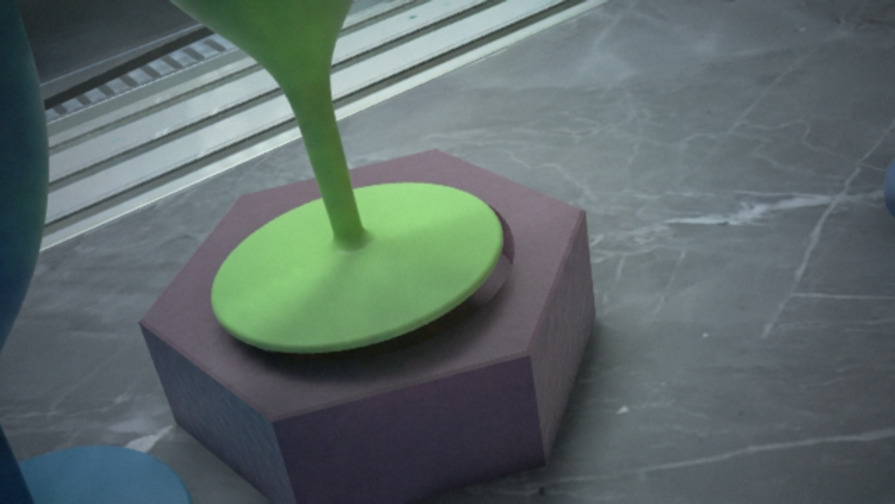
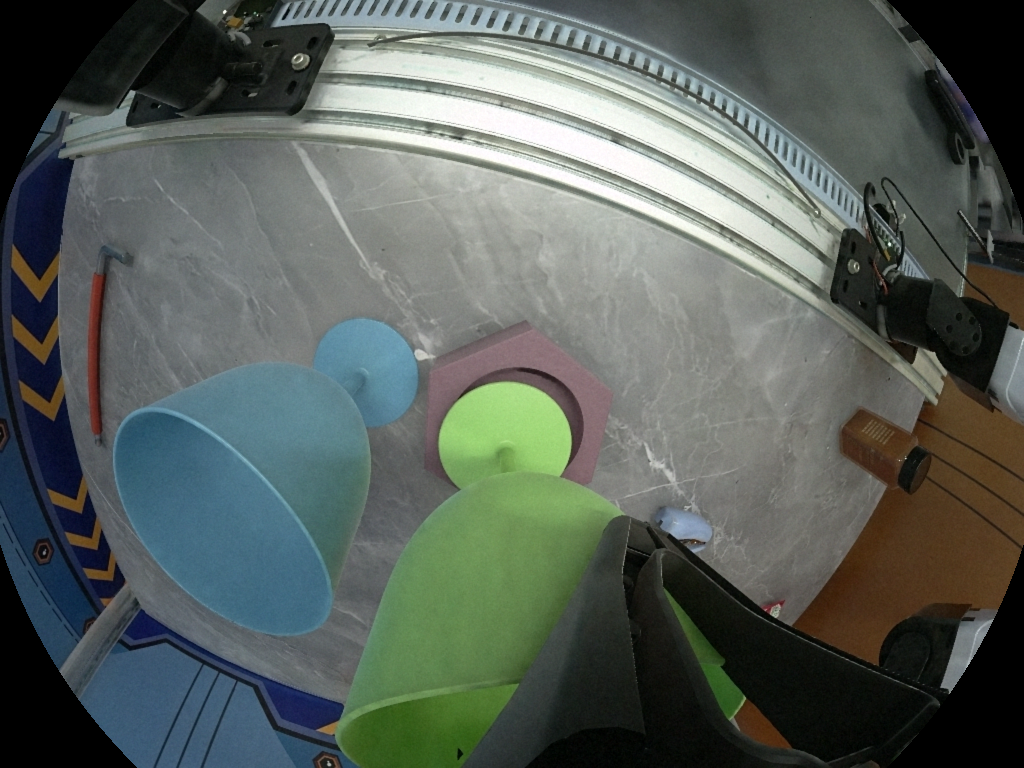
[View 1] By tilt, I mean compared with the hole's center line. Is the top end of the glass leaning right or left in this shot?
Left.

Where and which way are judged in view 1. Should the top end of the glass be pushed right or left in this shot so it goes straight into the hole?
Right.

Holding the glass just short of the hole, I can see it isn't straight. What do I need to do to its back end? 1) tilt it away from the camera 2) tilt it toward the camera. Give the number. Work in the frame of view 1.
2

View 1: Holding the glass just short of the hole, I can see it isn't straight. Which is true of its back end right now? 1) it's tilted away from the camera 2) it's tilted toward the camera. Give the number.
1

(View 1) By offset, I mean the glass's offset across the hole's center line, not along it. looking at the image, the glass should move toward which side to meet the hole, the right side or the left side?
the right side

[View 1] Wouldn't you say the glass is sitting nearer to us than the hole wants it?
Yes
